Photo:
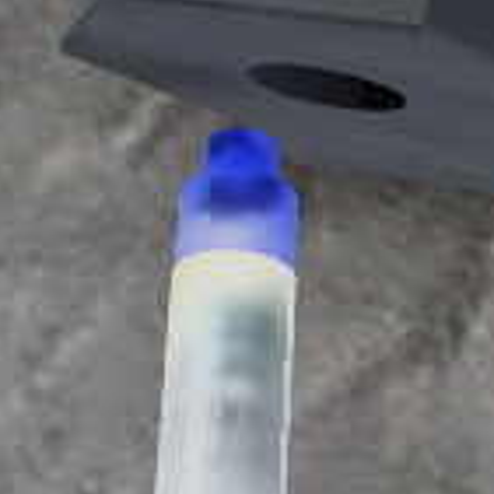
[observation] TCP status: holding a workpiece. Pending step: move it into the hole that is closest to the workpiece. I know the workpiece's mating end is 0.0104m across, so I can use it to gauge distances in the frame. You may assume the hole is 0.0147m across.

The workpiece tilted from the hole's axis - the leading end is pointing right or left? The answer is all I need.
left
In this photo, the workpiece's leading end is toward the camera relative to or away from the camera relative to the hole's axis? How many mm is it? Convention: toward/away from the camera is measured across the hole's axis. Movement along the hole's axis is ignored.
away, 2.8 mm
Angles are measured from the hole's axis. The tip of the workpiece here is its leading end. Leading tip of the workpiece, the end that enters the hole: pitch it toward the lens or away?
Toward the lens
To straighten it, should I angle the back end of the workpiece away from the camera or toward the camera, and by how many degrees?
Away from the camera, 19 degrees
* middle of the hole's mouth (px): [326, 88]
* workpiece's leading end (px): [241, 145]
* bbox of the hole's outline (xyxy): [245, 64, 406, 110]
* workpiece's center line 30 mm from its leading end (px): [222, 455]
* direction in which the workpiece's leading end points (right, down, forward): [0.05, -0.92, 0.38]
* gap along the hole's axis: 6.1 mm
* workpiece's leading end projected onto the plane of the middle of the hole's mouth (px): [254, 80]
